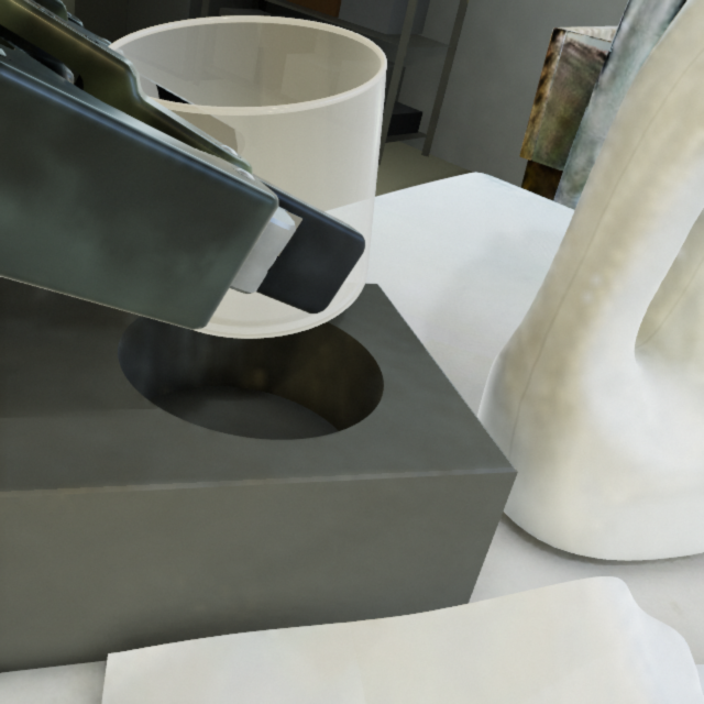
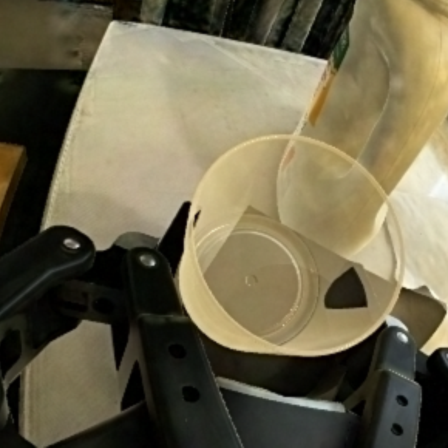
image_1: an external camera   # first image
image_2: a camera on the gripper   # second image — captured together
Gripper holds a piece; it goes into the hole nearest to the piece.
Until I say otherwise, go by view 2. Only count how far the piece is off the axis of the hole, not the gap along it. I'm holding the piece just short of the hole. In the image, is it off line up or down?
up

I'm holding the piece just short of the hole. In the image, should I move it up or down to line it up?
down

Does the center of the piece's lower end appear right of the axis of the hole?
no

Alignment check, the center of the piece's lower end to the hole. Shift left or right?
right

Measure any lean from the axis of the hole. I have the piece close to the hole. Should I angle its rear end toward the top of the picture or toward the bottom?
Top

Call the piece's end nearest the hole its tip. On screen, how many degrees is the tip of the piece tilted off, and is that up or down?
13°, up

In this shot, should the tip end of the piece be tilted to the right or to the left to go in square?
It should be tilted to the left.
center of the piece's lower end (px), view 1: (255, 279)
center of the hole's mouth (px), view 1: (254, 360)
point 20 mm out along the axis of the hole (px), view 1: (267, 287)
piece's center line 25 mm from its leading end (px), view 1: (251, 195)
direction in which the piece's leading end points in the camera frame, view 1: [-0.03, 0.80, 0.60]
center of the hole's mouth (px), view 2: (294, 328)
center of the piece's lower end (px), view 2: (250, 281)
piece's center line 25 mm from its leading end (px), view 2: (269, 266)
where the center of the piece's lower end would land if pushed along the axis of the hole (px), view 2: (244, 289)
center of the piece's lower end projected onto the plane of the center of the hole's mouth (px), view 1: (251, 306)

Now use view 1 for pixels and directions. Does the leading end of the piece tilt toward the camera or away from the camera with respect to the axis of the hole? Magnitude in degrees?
7 degrees away
